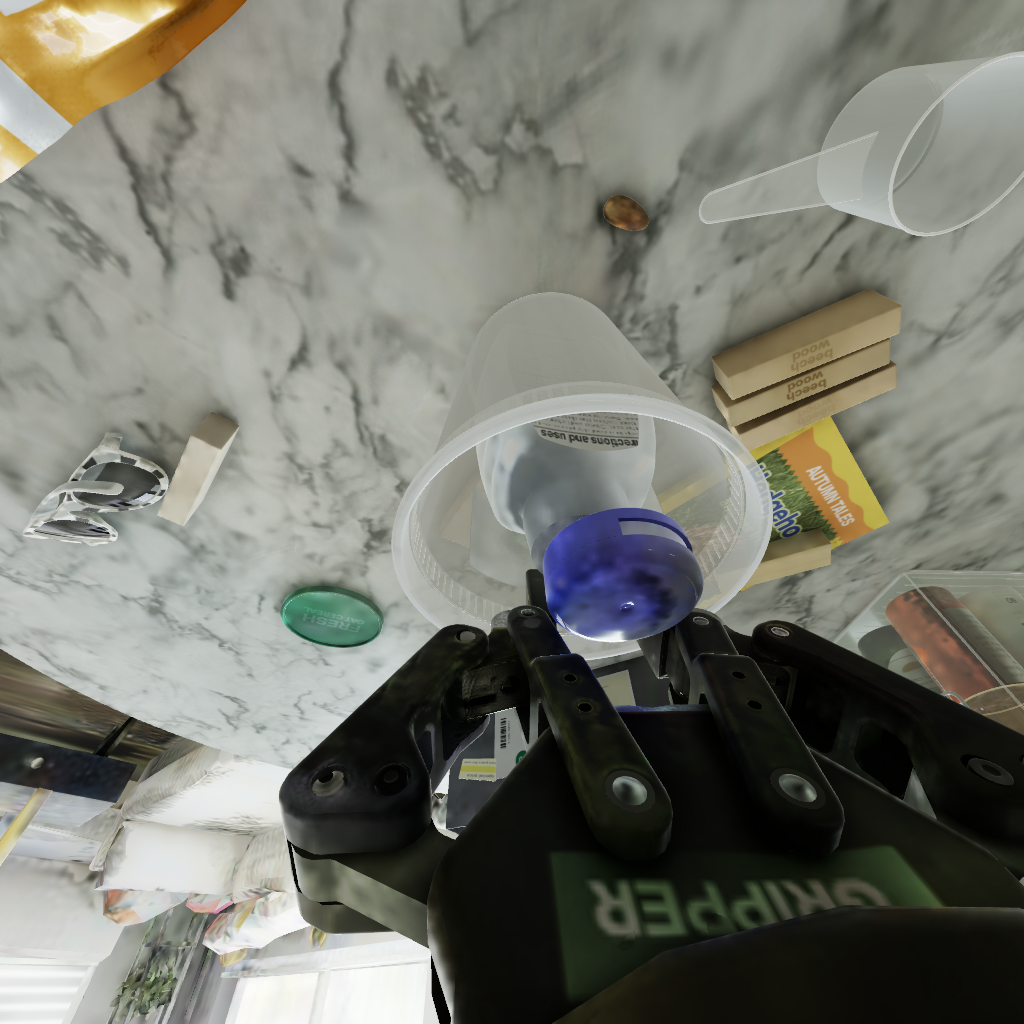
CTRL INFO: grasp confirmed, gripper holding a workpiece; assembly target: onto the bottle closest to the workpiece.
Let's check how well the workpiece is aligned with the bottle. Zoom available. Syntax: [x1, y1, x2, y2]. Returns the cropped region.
[470, 380, 770, 680]
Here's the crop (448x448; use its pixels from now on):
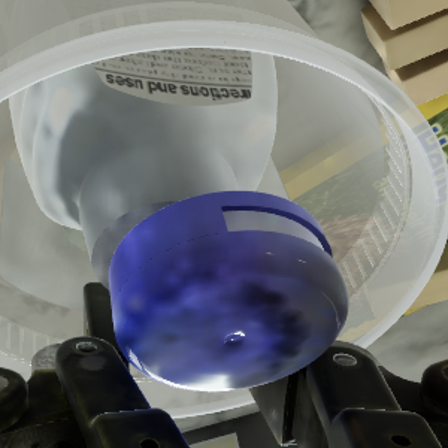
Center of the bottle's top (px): (167, 257)
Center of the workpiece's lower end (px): (215, 268)
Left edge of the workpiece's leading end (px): (110, 289)
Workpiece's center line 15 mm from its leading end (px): (233, 336)
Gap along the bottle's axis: 8 mm
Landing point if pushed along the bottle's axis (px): (208, 239)

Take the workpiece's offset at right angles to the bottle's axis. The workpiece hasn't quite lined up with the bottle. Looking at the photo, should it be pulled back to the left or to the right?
It should be pulled back to the left.

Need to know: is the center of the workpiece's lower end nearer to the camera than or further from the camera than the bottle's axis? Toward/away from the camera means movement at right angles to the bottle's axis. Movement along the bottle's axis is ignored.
Nearer
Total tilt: 1°
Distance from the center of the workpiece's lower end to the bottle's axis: 9 mm
